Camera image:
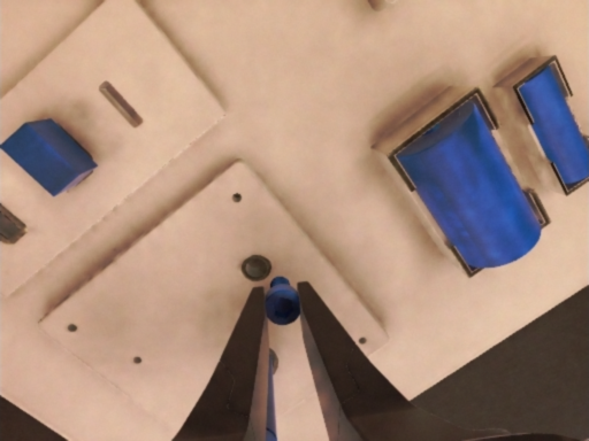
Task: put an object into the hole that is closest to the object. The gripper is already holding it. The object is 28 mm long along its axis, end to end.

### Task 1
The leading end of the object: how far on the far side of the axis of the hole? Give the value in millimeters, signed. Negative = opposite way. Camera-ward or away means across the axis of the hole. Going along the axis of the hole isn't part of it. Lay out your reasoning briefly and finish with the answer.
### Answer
Leading end at (280, 285), hole at (256, 268)
Gap along the axis ≈ 3.4 mm
Pushed straight in, it lands at (279, 281)
Its miss has a component of 14.9 px away from the camera
Scale that way ≈ 2.1 px/mm
Offset = 14.9 / 2.1 = 7.1 mm
Answer: 7.1
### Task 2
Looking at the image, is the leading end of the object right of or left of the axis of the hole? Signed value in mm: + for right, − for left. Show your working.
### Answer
Leading end at (280, 285), hole at (256, 268)
Gap along the axis ≈ 3.4 mm
Pushed straight in, it lands at (279, 281)
Its miss has a component of 22.0 px right
Scale that way ≈ 2.37 px/mm
Offset = 22.0 / 2.37 = 9.3 mm
Answer: 9.3
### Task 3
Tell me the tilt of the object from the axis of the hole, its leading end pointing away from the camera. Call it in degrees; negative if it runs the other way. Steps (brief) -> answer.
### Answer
If it were straight, the object would be seen about 30° from end-on
It's seen about 16° from end-on
Its tail end leans 30 - 16 = 14° towards the camera, so its leading end points away from the camera
Answer: 14
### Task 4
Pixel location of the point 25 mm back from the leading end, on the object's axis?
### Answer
(283, 304)
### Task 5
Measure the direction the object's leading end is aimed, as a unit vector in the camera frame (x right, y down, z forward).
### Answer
[-0.08, -0.10, 0.99]
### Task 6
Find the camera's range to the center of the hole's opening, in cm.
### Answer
15.7 cm
